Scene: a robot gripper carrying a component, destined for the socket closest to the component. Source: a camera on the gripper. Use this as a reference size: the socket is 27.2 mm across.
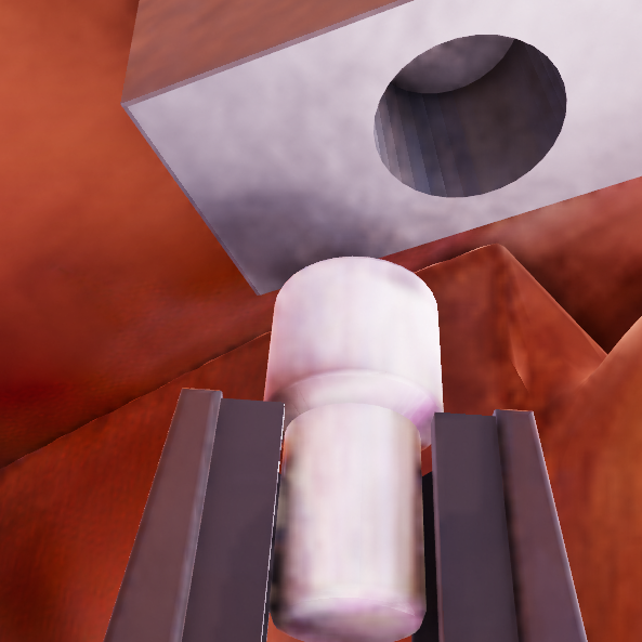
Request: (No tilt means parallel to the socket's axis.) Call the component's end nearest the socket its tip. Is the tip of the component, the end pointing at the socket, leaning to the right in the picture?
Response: Yes
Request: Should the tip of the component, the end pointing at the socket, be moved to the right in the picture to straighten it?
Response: No
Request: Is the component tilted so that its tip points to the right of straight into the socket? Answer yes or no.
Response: yes
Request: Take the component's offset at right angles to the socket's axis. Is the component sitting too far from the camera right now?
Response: Yes
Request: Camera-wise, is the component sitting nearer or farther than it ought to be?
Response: farther
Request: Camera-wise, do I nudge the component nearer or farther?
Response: nearer
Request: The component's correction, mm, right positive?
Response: 21.3 mm
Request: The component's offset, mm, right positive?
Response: -21.3 mm
